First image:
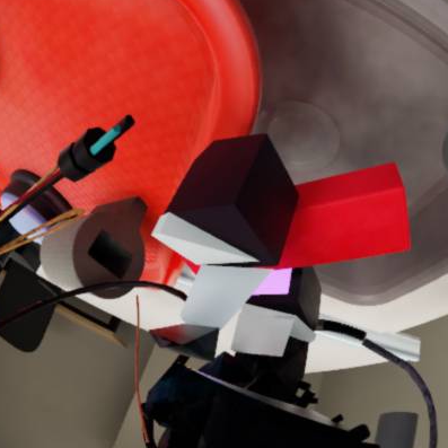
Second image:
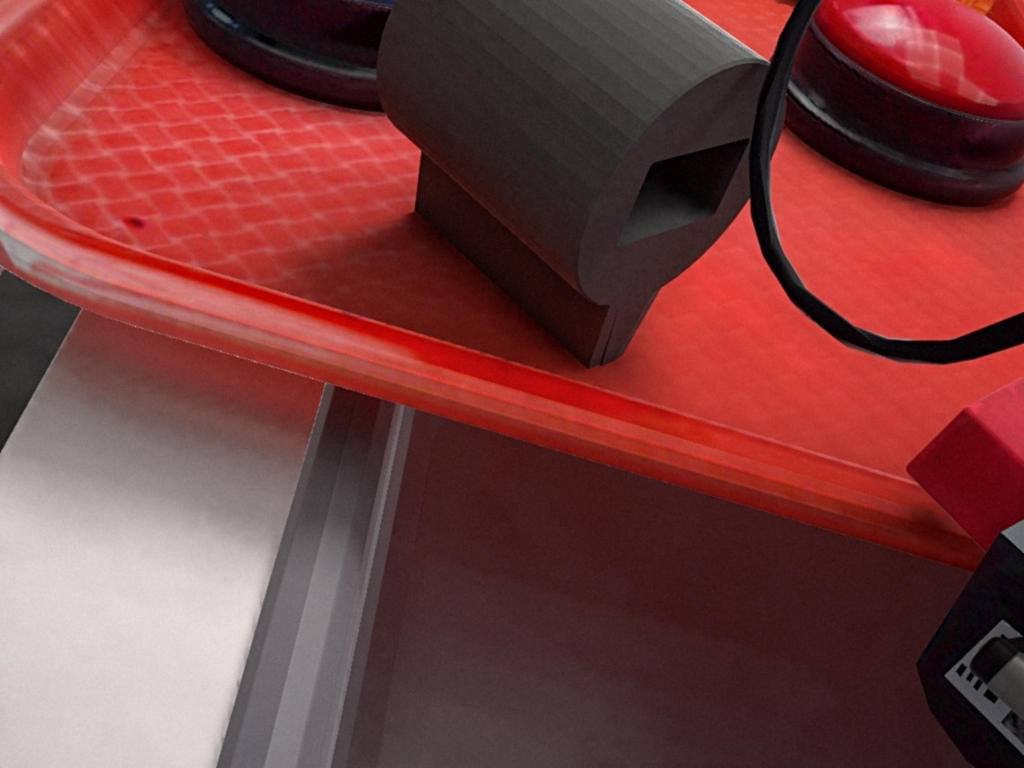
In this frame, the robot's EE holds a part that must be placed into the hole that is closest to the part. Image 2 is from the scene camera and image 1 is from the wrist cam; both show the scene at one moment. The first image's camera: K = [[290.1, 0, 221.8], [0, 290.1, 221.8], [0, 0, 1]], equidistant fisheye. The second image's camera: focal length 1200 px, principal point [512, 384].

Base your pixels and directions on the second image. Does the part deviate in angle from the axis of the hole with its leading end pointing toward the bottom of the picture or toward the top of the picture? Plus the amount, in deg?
6 deg up
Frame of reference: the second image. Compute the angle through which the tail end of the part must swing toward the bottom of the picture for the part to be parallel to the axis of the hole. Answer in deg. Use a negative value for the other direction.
-6
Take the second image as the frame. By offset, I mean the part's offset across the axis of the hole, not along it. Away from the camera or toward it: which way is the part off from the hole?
away
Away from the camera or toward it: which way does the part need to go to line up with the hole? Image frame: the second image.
toward
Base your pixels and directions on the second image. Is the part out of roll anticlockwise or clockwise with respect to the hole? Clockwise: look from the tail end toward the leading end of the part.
Clockwise
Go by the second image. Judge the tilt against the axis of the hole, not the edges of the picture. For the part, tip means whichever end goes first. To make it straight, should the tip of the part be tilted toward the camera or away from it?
The tip should be tilted 4° away from the camera.
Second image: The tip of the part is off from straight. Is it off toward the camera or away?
toward
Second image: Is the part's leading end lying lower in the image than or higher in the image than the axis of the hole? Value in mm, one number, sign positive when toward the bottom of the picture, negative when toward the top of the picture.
1
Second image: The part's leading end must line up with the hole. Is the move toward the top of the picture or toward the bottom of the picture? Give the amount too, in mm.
1 mm up
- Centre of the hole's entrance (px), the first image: [111, 255]
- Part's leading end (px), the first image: [188, 247]
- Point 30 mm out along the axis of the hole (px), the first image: [144, 254]
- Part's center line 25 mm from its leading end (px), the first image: [240, 237]
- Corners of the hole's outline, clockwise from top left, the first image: [102, 228], [134, 256], [121, 280], [86, 253]
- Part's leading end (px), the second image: [964, 420]
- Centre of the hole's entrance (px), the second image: [685, 191]
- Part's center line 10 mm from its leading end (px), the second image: [1013, 468]
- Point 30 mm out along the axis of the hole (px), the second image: [814, 294]
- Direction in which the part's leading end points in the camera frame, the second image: [-0.61, -0.71, 0.35]
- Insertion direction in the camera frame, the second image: [-0.64, -0.63, 0.44]
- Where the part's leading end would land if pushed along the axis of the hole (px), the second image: [688, 199]
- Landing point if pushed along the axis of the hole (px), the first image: [111, 249]
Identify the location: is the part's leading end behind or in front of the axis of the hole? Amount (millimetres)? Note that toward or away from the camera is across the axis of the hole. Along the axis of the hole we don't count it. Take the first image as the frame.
0 mm
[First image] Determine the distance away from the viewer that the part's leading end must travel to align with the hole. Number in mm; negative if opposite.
0
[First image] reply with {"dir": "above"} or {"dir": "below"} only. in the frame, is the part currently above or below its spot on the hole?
{"dir": "above"}
